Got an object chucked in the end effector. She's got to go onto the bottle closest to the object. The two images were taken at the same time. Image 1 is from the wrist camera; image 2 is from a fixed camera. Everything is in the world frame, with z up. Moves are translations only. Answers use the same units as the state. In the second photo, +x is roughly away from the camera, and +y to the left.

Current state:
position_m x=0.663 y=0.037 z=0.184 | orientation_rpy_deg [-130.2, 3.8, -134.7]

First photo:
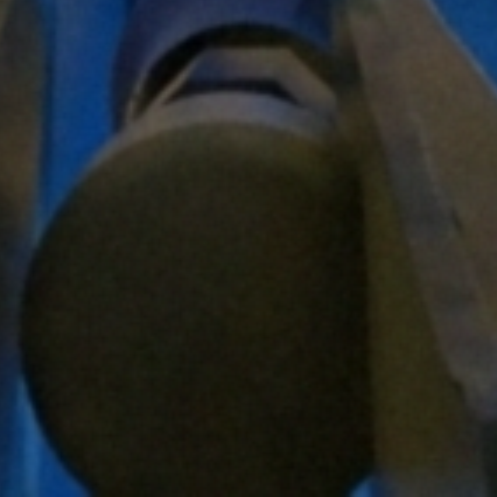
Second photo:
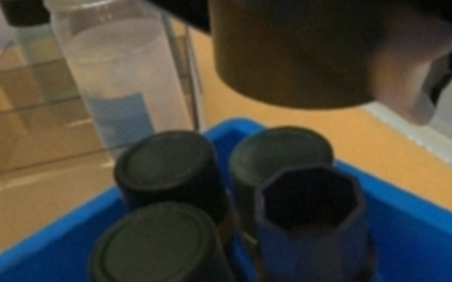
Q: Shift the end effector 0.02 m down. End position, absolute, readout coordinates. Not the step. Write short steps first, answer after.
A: Now at x=0.663 y=0.037 z=0.184
Move by x=0.000 y=0.000 z=-0.020
x: 0.663 + 0.000 = 0.663
y: 0.037 + 0.000 = 0.037
z: 0.184 - 0.020 = 0.164
=> x=0.663 y=0.037 z=0.164

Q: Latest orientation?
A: [-130.2, 3.8, -134.7]
